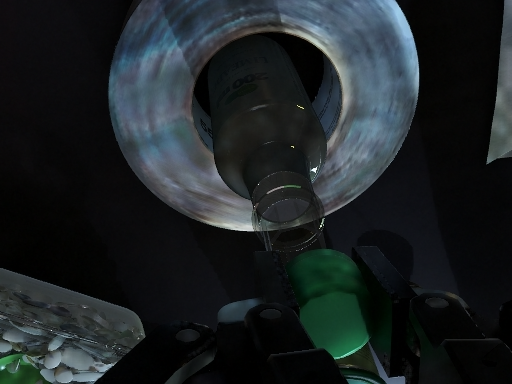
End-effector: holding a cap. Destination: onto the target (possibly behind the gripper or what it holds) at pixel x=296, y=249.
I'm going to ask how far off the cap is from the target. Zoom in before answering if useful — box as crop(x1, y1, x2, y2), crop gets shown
crop(240, 140, 460, 360)
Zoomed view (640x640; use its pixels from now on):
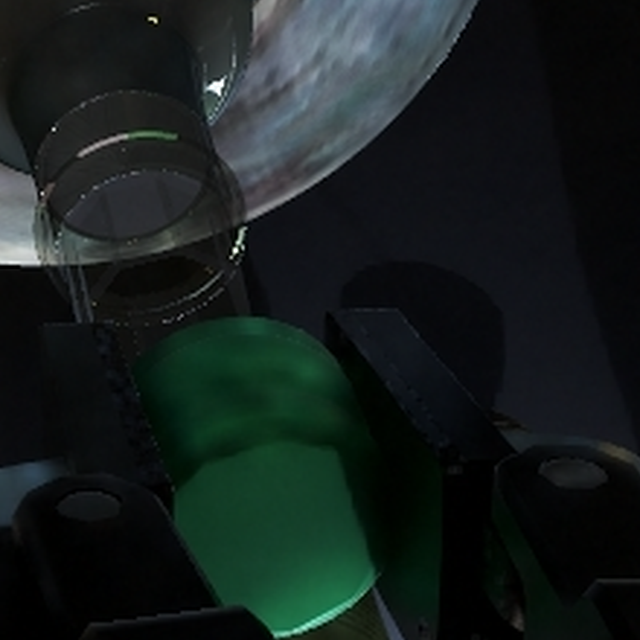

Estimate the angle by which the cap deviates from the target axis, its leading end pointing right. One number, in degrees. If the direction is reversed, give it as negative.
-2

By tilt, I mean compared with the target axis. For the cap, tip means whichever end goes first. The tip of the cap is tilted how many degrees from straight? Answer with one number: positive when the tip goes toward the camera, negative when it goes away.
-5°

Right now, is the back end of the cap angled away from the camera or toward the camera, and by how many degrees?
Toward the camera, 5 degrees

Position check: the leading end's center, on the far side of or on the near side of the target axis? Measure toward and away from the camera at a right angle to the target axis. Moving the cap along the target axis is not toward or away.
Near side
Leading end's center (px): (227, 420)
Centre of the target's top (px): (164, 318)
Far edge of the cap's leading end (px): (253, 514)
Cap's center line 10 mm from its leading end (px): (249, 482)
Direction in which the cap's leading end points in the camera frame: [-0.11, -0.45, 0.89]
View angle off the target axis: 39°

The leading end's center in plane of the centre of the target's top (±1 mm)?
No
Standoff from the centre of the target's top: 20.3 mm
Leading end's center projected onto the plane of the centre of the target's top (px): (192, 299)
